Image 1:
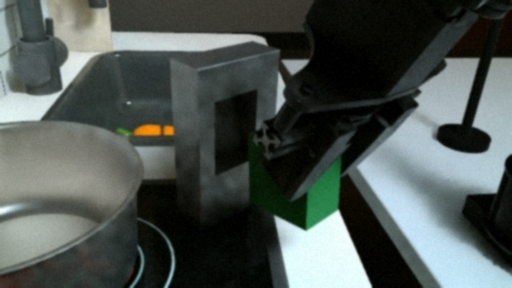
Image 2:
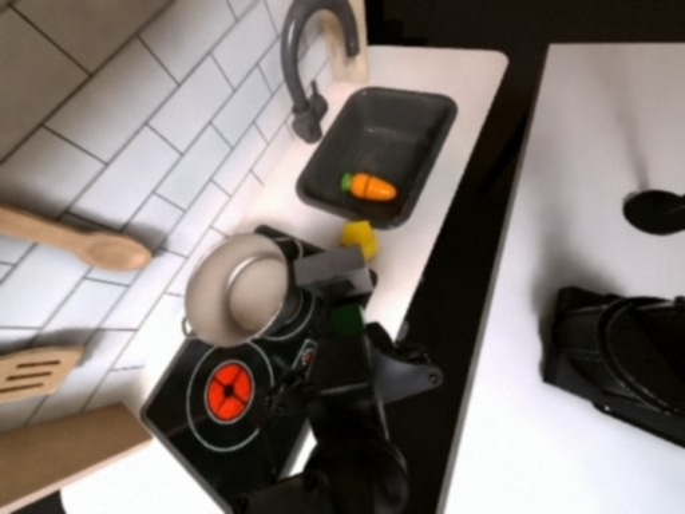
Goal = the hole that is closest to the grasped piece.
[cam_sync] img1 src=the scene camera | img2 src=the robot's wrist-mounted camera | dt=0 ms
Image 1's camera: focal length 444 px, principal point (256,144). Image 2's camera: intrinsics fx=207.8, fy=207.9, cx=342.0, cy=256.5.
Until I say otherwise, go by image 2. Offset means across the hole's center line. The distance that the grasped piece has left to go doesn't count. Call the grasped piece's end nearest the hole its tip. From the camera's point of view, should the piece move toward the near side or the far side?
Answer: Toward the near side.
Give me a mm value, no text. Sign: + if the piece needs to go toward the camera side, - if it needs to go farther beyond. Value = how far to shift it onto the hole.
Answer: 9.6
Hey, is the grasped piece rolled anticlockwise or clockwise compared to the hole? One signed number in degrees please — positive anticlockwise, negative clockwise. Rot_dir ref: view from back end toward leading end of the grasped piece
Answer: -1
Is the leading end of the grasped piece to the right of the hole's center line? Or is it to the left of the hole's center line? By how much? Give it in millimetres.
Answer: 5.2 mm right
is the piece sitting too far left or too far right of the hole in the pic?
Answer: too far right
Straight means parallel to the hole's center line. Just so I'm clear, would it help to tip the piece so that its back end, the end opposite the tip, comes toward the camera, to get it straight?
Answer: No
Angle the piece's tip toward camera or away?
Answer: toward
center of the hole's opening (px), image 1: (236,132)
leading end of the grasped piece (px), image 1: (265,161)
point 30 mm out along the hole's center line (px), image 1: (276,153)
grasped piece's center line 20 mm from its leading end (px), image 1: (295,173)
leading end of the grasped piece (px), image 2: (348,309)
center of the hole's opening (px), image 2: (338,288)
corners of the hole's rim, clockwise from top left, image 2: (316,287), (349,279), (356,288), (329,295)
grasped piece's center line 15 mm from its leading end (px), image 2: (351,325)
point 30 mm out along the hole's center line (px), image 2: (344,320)
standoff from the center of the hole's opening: 19.6 mm
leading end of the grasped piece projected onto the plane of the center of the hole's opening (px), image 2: (343,289)
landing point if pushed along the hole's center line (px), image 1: (240,147)
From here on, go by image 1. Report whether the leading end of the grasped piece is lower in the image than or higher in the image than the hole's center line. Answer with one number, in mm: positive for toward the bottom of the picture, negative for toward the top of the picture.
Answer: 6.1
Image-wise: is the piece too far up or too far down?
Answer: Too far down
